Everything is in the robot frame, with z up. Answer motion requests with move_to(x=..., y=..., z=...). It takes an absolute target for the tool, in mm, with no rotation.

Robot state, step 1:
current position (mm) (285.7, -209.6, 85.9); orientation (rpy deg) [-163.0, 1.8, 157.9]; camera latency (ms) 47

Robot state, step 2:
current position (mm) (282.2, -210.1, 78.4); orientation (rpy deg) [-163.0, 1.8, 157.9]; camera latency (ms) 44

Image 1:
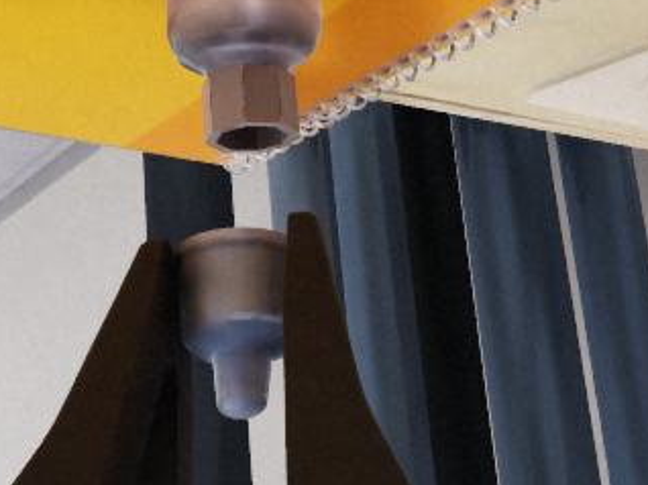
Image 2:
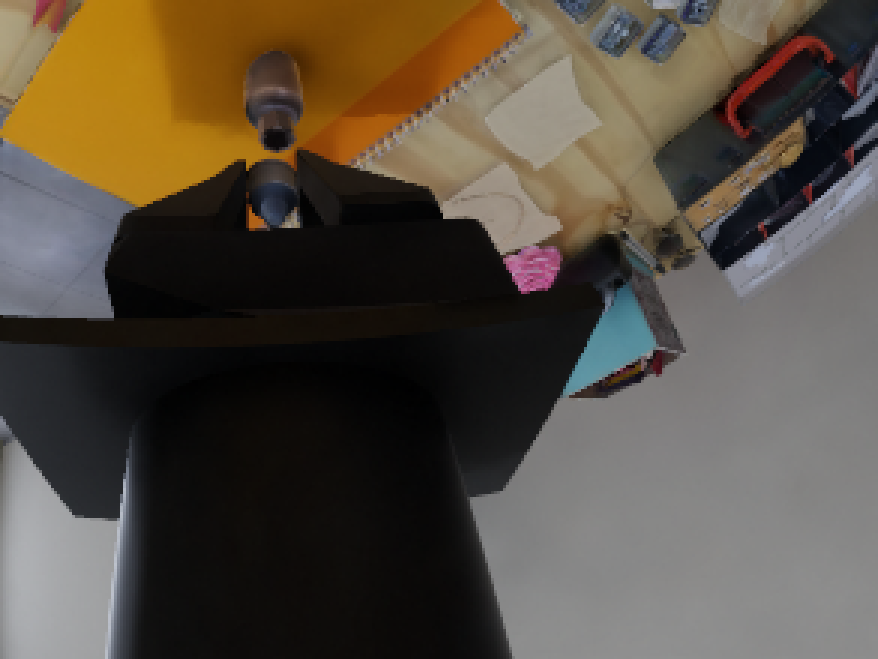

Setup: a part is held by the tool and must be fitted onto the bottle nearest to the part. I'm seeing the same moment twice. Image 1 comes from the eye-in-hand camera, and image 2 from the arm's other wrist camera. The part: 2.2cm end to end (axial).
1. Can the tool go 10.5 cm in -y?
move_to(x=282.2, y=-315.1, z=78.4)
